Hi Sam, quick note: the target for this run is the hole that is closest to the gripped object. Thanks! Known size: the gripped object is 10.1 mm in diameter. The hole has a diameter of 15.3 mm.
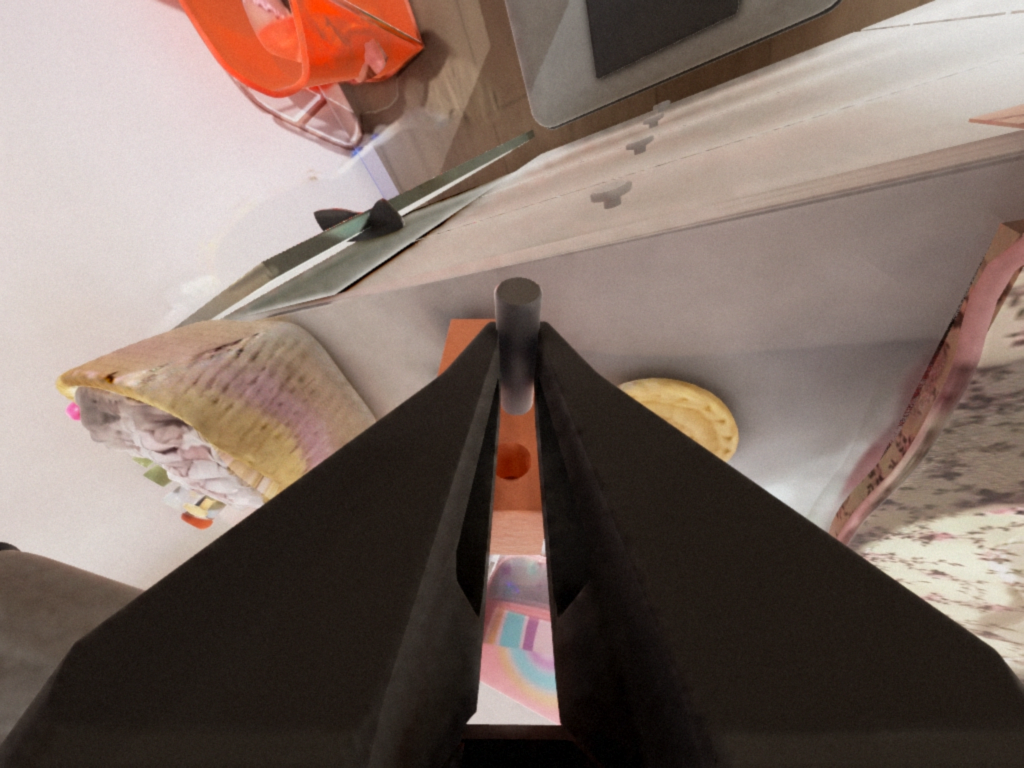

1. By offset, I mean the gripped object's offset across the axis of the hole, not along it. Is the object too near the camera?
No

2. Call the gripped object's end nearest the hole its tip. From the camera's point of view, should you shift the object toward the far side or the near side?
The near side

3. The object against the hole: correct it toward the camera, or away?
toward the camera

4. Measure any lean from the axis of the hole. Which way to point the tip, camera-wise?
Toward the camera.

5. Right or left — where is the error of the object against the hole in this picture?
Right

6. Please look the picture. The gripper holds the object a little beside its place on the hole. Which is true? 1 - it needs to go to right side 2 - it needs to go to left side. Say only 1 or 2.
2
